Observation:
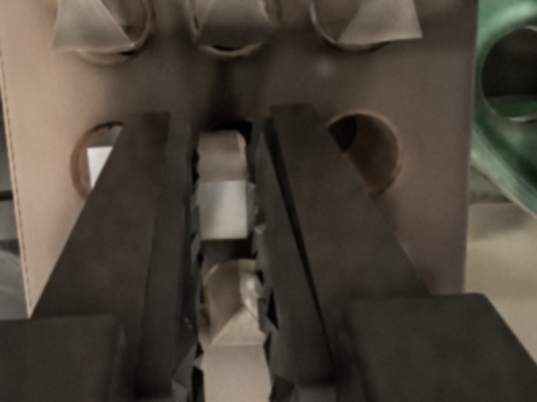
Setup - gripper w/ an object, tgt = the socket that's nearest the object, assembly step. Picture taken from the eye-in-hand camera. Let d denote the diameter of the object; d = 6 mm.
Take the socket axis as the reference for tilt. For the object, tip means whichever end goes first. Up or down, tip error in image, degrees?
Up 3°

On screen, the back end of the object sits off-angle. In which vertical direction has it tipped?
Down

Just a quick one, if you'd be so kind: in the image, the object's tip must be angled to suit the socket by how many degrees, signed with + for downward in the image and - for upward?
+3°

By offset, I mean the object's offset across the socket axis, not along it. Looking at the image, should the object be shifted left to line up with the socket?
No

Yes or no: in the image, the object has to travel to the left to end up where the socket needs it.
No

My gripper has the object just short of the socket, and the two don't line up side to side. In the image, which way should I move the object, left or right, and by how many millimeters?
Right, 2 mm

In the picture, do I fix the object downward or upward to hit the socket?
Fix it downward in the picture.
